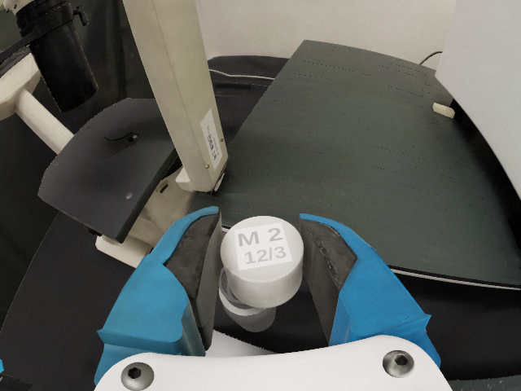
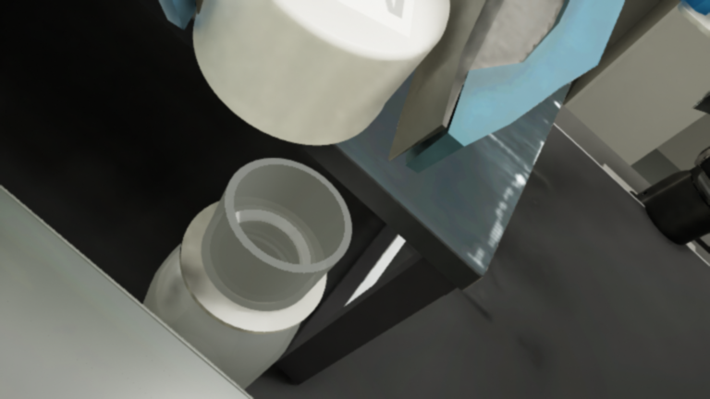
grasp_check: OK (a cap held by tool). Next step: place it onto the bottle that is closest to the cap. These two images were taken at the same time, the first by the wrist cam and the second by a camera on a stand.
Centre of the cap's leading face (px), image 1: (264, 274)
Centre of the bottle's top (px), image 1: (242, 279)
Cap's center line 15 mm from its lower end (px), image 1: (263, 259)
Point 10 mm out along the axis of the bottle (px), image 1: (240, 275)
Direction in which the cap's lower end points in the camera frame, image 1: [0.07, 0.76, 0.65]
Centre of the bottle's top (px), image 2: (292, 211)
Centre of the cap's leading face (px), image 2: (296, 57)
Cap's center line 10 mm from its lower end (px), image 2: (314, 24)
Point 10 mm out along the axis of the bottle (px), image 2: (307, 189)
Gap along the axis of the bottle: 36.3 mm
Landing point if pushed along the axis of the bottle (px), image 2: (244, 162)
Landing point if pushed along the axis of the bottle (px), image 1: (266, 290)
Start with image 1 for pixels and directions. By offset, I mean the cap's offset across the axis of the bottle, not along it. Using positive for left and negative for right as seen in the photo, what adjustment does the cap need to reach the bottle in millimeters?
+14.4 mm
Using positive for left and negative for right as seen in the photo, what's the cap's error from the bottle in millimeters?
-14.4 mm
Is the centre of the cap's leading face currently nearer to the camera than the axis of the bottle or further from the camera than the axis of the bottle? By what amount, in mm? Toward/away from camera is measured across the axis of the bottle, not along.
11.5 mm nearer
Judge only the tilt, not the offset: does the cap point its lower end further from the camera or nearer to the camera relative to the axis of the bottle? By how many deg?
13° nearer
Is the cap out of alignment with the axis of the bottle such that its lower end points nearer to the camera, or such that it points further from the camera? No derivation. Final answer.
Nearer
